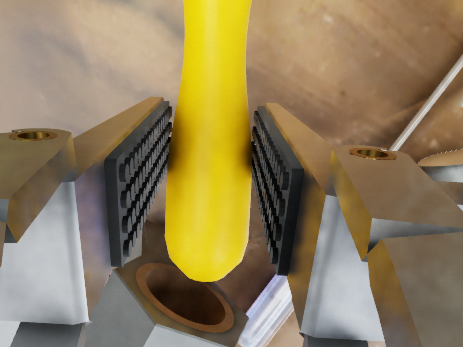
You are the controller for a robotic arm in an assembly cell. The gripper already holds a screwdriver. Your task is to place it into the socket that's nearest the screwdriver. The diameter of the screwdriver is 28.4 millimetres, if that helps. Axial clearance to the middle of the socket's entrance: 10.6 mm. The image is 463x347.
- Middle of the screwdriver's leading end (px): [205, 273]
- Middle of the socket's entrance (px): [186, 294]
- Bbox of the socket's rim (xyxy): [145, 268, 225, 325]
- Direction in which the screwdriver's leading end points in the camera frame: [-0.03, 0.93, 0.36]
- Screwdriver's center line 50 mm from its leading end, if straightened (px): [279, 146]
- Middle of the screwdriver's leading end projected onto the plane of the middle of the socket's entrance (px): [191, 296]
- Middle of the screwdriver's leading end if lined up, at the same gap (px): [200, 271]
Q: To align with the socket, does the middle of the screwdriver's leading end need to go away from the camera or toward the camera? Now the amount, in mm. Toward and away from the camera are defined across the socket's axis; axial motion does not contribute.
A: Toward, 1 mm
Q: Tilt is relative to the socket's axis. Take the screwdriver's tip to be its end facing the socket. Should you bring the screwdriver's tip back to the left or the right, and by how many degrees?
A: The left, 25.8°
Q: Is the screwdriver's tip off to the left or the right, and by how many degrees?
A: The right, 25.8°
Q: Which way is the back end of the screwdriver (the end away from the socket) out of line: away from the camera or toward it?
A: Toward it
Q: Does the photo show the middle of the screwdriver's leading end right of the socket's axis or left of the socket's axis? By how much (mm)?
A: Right, 2 mm
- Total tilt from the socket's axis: 26.5°
